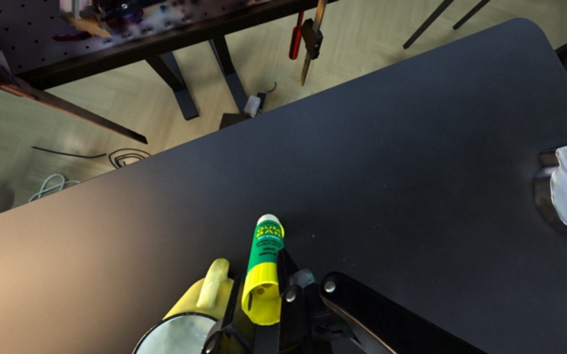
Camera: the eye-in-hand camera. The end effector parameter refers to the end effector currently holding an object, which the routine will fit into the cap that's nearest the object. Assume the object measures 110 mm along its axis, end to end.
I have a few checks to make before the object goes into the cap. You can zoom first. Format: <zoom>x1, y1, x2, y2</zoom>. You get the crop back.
<zoom>220, 170, 330, 280</zoom>
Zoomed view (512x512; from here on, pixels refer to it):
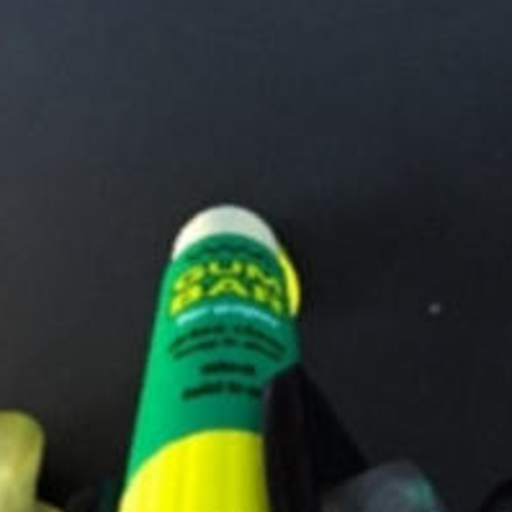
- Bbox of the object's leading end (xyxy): [179, 205, 272, 293]
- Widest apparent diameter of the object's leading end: 94 px
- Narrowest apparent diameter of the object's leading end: 87 px

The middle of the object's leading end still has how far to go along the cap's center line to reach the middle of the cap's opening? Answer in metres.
Unclear from nearly end-on: about 0.009 to 0.034 m. A look from the side would help.
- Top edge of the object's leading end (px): [226, 205]

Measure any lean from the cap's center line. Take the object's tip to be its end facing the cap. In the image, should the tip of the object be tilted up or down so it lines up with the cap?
down

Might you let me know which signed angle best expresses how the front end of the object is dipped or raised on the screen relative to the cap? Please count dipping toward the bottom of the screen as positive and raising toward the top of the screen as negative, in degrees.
-14°
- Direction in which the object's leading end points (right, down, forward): [-0.08, -0.15, 0.99]
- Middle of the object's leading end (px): [226, 249]

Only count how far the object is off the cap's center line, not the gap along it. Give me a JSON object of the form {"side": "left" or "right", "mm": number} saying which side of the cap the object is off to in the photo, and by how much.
{"side": "left", "mm": 5}

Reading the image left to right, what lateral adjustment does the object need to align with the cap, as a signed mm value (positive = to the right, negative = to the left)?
+5 mm
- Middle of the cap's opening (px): [245, 296]

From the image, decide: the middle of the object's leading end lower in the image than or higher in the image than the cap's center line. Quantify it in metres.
Higher, 0.016 m

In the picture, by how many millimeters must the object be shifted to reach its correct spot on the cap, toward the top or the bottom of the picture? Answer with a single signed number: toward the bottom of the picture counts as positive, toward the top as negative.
+16 mm
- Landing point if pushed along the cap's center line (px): [226, 238]
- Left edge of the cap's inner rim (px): [196, 297]
